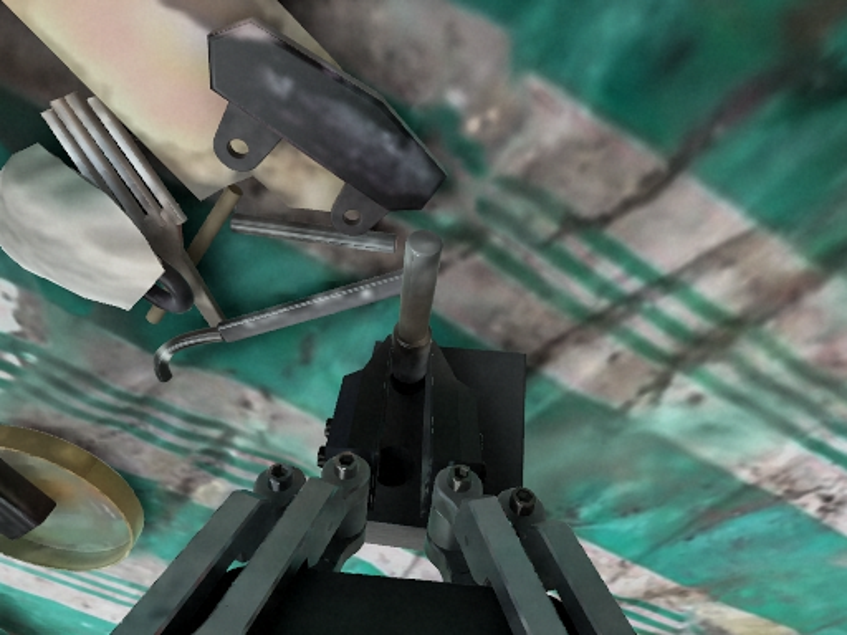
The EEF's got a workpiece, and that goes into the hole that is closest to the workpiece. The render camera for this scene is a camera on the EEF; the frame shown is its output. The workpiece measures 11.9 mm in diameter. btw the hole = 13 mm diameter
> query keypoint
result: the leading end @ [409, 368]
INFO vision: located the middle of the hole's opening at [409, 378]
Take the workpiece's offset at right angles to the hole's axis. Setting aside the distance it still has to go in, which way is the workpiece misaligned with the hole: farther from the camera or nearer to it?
Farther
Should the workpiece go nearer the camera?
Yes
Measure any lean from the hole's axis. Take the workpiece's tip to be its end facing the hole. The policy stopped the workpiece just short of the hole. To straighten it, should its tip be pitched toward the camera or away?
Its tip should be pitched toward the camera.
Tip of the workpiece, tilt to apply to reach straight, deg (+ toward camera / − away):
2°
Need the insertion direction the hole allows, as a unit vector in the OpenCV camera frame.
[0.06, 0.59, 0.80]
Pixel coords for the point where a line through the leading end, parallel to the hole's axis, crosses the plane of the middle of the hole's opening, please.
[409, 372]
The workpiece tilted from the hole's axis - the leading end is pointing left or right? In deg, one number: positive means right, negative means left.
-7
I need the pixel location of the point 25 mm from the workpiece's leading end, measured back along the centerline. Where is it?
[412, 327]
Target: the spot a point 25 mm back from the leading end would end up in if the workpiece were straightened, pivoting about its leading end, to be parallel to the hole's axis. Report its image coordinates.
[401, 326]
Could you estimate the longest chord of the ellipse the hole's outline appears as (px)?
39
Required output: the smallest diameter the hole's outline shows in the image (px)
33
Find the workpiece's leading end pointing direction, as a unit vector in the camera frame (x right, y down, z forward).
[-0.07, 0.58, 0.81]
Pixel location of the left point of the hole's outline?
[390, 381]
